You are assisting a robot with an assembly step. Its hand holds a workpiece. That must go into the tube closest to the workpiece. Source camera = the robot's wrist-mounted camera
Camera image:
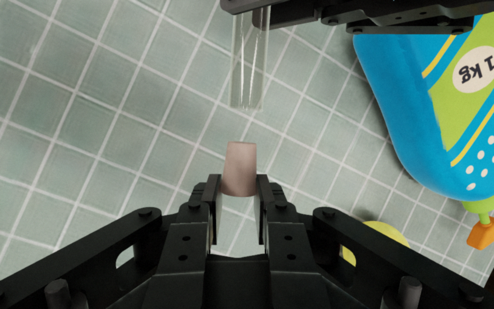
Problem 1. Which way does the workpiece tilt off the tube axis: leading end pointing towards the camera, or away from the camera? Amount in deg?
Away, 1 degree
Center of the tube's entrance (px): [245, 110]
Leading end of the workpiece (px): [242, 142]
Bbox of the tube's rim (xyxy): [229, 109, 260, 112]
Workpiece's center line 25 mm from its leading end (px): [238, 188]
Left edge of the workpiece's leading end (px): [227, 141]
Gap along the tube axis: 17 mm
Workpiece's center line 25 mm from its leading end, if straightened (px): [239, 188]
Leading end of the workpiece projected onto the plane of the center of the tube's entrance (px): [244, 110]
